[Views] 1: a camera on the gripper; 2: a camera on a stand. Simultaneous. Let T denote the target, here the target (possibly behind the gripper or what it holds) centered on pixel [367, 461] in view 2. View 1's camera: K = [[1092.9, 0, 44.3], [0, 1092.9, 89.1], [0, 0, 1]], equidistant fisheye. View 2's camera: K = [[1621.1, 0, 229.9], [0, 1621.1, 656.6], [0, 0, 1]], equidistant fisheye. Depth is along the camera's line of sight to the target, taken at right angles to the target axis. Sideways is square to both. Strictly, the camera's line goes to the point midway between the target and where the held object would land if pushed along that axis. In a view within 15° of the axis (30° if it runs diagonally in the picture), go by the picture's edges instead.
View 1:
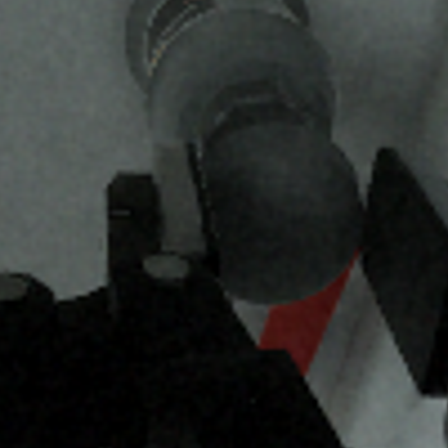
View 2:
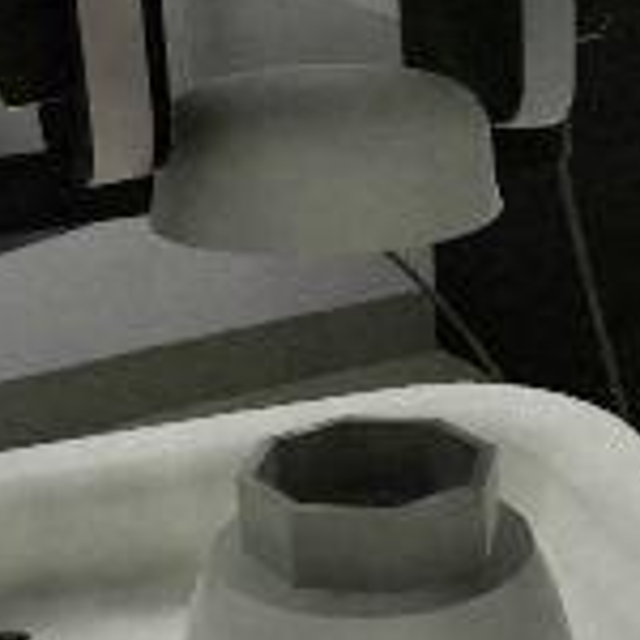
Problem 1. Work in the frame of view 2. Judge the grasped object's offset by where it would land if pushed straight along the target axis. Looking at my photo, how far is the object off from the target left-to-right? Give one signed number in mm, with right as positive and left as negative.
-2.4 mm
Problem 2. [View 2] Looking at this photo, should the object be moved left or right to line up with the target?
It should be moved right.
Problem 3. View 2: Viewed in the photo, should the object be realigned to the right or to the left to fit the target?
Right
